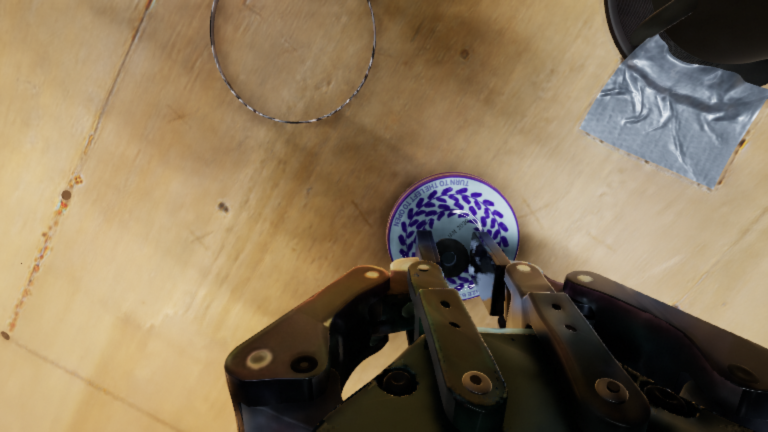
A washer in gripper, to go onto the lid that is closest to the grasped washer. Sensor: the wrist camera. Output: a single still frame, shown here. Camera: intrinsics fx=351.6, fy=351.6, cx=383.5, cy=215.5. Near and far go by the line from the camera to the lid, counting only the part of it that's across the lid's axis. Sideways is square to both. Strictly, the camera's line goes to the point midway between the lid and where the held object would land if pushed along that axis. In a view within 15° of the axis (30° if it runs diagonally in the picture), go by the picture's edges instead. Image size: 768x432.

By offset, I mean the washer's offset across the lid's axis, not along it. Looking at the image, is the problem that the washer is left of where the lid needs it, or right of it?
It's left of it.
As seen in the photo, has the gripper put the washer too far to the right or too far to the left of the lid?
It has put it too far to the left.
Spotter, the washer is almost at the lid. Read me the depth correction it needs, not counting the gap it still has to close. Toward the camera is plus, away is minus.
+6 mm
